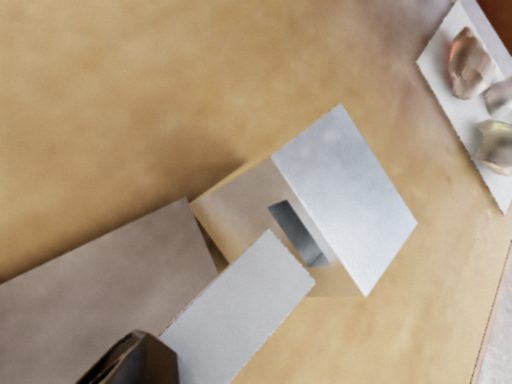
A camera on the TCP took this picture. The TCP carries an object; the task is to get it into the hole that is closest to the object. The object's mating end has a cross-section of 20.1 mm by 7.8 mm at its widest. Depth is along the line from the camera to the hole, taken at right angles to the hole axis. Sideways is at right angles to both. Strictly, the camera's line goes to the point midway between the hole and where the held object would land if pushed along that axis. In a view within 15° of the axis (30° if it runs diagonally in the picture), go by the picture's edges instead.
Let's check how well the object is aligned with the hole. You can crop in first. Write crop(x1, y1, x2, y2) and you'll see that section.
crop(120, 104, 400, 384)
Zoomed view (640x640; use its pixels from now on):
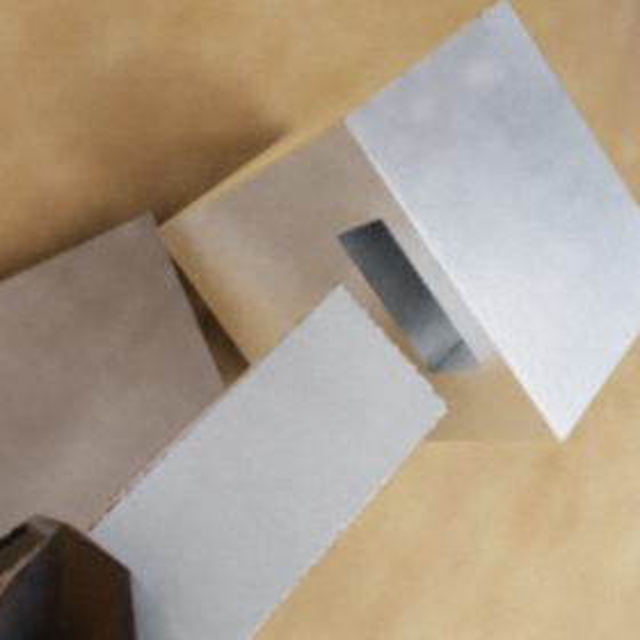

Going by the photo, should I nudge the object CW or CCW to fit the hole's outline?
Nudge it 13° CW.

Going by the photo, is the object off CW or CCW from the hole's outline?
It's off 13° CCW.

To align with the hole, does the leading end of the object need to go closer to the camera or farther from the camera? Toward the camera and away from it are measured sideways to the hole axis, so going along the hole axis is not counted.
Closer

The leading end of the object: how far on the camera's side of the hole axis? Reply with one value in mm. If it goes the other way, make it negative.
-4

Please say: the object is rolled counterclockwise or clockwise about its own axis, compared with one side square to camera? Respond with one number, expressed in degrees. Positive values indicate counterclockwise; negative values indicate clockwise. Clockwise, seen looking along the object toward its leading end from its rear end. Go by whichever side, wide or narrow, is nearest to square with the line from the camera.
-7

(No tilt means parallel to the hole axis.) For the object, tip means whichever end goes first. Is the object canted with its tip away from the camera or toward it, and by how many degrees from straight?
Tip toward the camera, 9°

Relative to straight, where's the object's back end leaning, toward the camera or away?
It's leaning away from the camera.

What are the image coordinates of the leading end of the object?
[384, 347]

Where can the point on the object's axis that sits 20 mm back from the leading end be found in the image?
[272, 463]

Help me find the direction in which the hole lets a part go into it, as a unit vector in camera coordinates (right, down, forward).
[0.64, -0.52, 0.56]

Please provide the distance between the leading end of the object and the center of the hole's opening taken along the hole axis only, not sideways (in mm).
5

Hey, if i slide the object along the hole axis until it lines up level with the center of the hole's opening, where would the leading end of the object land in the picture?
[406, 324]
